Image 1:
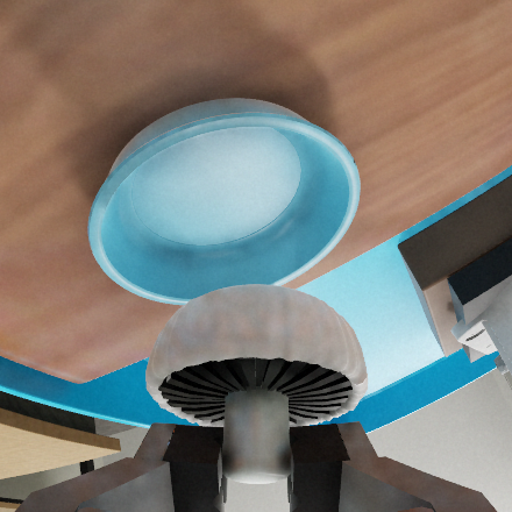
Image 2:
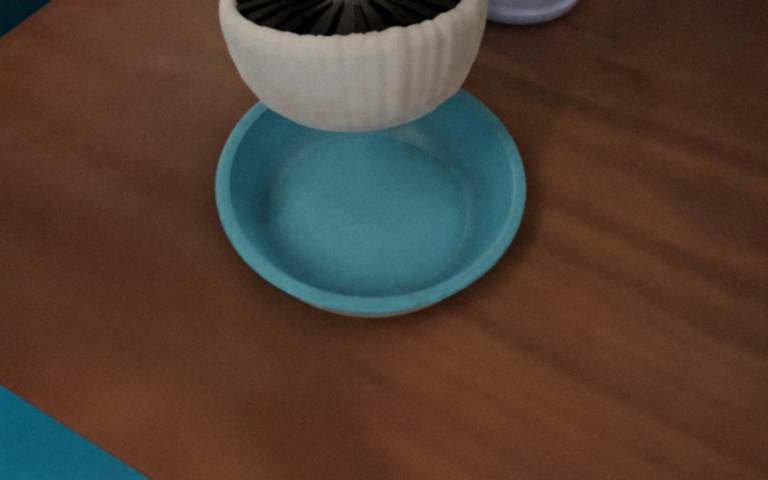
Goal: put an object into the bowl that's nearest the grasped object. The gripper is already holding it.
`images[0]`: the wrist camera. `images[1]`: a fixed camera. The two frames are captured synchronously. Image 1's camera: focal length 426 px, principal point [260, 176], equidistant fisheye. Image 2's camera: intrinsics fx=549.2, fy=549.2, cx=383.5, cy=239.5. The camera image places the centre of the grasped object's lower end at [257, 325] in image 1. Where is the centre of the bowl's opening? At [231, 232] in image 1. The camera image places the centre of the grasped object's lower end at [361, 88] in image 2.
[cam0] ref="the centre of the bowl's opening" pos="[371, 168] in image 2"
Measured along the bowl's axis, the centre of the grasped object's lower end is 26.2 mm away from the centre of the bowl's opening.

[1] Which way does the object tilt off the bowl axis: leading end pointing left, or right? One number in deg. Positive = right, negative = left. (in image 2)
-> +4
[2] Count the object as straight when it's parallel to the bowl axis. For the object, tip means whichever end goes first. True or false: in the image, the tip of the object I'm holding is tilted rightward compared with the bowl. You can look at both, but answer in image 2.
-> True
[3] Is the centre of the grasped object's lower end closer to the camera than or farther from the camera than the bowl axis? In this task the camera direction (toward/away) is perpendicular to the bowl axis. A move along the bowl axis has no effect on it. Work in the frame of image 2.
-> Closer
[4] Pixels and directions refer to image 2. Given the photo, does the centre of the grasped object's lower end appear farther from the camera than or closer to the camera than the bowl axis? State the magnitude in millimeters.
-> 1 mm closer
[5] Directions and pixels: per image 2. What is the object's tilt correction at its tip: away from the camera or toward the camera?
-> The tip needs 16° away from the camera.
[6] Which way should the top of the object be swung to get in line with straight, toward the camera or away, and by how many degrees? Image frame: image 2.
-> Toward the camera, 16°
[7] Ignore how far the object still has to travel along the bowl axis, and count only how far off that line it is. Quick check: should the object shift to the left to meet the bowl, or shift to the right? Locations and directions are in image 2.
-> It should shift to the right.
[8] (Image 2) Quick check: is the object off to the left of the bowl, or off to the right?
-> It's off to the left.
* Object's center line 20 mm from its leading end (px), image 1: [256, 406]
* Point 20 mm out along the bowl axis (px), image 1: [250, 297]
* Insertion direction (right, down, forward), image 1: [-0.26, -0.67, 0.69]
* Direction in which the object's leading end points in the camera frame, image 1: [0.00, -0.62, 0.78]
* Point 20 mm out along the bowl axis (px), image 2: [372, 106]
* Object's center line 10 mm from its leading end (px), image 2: [356, 37]
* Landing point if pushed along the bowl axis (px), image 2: [362, 173]
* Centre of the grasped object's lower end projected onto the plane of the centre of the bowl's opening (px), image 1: [231, 239]
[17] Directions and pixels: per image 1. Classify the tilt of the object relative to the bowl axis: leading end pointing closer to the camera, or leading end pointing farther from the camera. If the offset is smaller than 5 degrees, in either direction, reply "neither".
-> Farther
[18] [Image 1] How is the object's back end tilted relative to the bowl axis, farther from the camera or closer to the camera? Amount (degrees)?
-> 8 degrees closer
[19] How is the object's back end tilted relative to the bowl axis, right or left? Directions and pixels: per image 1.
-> Left
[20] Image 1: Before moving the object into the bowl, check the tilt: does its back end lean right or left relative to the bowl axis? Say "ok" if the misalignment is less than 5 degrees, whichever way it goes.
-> Left
